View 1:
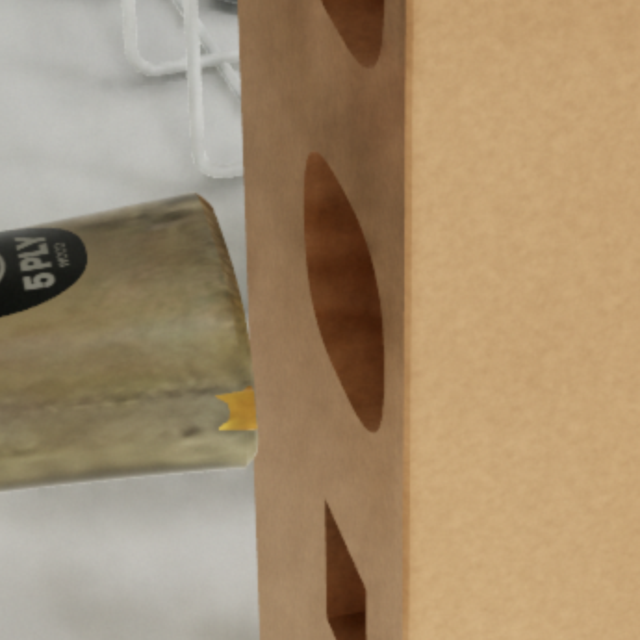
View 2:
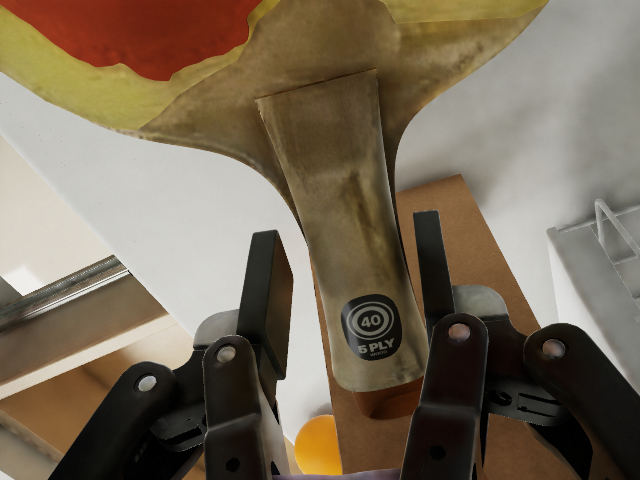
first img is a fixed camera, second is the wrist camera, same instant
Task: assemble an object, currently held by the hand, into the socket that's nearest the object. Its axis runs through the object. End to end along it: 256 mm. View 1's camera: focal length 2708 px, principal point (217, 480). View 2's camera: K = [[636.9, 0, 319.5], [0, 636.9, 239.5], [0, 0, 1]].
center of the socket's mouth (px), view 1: (342, 290)
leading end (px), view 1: (235, 326)
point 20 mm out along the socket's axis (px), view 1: (170, 317)
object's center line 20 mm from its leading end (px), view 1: (57, 350)
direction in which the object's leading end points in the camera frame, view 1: [0.99, -0.14, 0.07]
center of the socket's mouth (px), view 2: (401, 381)
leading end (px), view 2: (382, 360)
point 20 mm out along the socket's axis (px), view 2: (390, 345)
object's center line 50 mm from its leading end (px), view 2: (358, 244)
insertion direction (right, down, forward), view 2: [0.27, 0.73, 0.63]
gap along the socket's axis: 13.4 mm
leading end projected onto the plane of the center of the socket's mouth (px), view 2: (390, 384)
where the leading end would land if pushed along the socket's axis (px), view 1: (351, 308)

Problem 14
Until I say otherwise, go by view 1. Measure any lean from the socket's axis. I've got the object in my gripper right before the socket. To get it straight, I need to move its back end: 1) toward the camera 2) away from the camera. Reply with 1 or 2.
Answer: 1

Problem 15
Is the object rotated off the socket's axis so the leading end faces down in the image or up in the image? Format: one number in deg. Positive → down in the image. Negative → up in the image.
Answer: 1

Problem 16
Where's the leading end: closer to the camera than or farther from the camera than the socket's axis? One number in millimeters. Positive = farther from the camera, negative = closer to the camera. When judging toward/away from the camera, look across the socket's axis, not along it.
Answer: -3.3

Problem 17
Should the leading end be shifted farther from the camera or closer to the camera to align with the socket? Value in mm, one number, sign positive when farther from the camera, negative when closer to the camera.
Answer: 3.3
